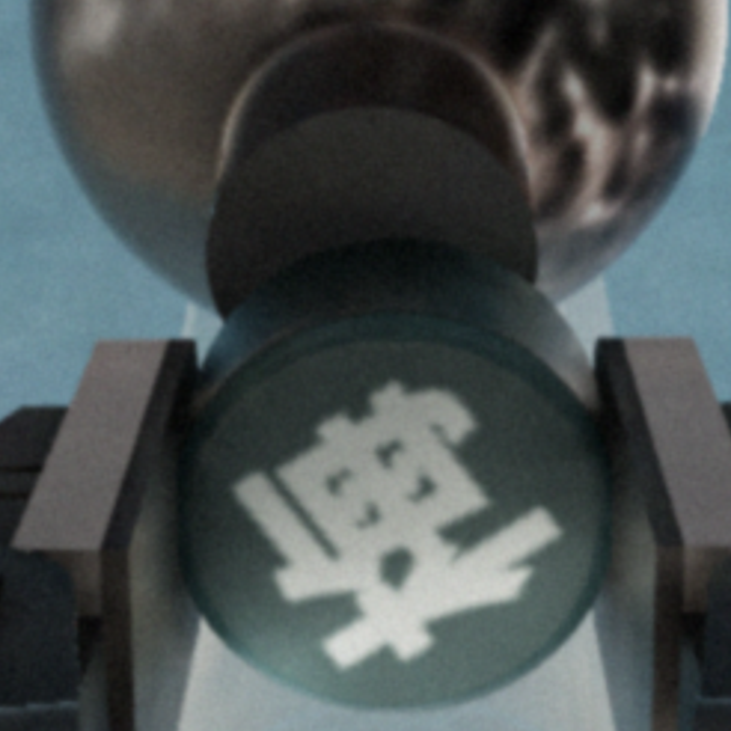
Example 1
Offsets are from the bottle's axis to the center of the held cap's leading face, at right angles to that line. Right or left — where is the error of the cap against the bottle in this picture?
Right
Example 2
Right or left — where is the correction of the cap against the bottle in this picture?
Left
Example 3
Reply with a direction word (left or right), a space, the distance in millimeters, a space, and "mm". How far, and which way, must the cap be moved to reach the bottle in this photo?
left 1.8 mm
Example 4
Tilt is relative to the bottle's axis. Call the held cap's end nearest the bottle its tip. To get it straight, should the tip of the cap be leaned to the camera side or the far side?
Lean it 5° to the camera side.
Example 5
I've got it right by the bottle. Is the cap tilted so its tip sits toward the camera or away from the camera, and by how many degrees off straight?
Tip away from the camera, 5°
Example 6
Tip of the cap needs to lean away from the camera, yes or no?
No
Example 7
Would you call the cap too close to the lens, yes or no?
No
